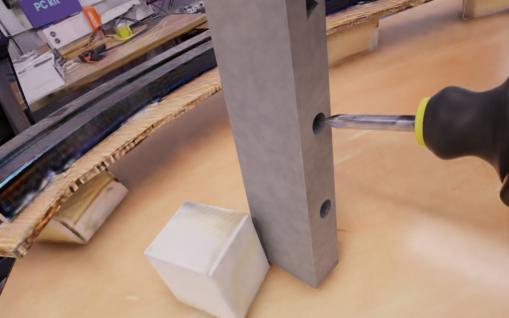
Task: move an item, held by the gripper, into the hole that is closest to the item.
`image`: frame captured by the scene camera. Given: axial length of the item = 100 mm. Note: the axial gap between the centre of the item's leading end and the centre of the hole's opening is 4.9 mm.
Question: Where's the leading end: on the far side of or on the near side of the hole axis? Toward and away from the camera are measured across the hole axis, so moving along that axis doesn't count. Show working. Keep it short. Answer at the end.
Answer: Leading end at (324, 120), hole at (319, 124)
Gap along the axis ≈ 4.9 mm
Pushed straight in, it lands at (315, 118)
Its miss has a component of 5.3 px to the near side
Scale that way ≈ 1.29 px/mm
Offset = 5.3 / 1.29 = 4.1 mm
Answer: Near side
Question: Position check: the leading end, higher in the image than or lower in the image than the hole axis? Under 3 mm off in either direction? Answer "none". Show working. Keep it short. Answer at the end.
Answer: Leading end at (324, 120), hole at (319, 124)
Gap along the axis ≈ 4.9 mm
Pushed straight in, it lands at (315, 118)
Its miss has a component of 4.6 px toward the top of the picture
Scale that way ≈ 2.38 px/mm
Offset = 4.6 / 2.38 = 1.9 mm
Answer: none
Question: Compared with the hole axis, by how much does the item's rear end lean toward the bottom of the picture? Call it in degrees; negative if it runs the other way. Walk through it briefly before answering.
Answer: Leading end at (324, 120)
50 mm back along its center line: (466, 125)
If it were straight, that would be at (461, 149)
The difference has a component of 23.8 px toward the top of the picture
At about 3.3 px/mm, that's 23.8 / 3.3 = 7.2 mm
Its rear end leans asin(7.2 / 50) = 8° that way, so its leading end points toward the bottom of the picture
Answer: -8
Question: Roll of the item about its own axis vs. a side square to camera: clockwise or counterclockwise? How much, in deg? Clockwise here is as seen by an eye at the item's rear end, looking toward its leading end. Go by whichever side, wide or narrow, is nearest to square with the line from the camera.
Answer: Unclear from this view: probably between 21° counterclockwise and 53° counterclockwise. I'd look again from closer, or from another side.
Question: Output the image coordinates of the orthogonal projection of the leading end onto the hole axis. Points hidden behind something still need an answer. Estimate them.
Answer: (328, 126)
